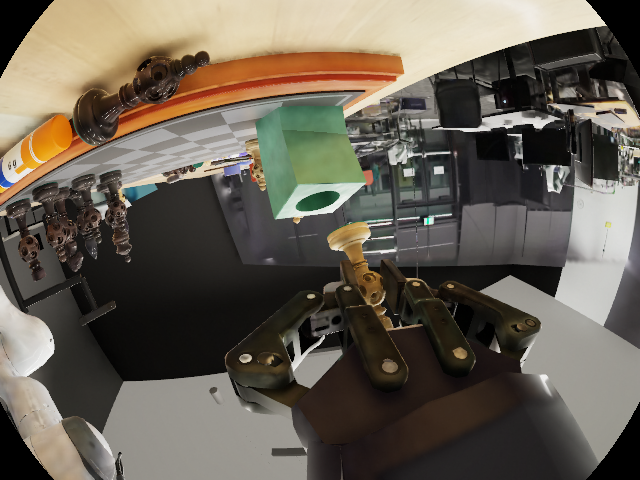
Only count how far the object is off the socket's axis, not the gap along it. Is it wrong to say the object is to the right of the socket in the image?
No
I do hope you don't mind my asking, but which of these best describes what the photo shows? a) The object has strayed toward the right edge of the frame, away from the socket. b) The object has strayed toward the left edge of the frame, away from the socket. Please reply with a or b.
a
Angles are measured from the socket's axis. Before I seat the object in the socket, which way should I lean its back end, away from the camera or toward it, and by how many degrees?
Away from the camera, by 2.7 degrees.
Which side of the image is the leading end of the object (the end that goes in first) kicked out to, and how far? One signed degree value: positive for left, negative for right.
1.6°
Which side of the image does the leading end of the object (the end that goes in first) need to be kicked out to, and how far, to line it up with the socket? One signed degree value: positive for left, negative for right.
-1.6°
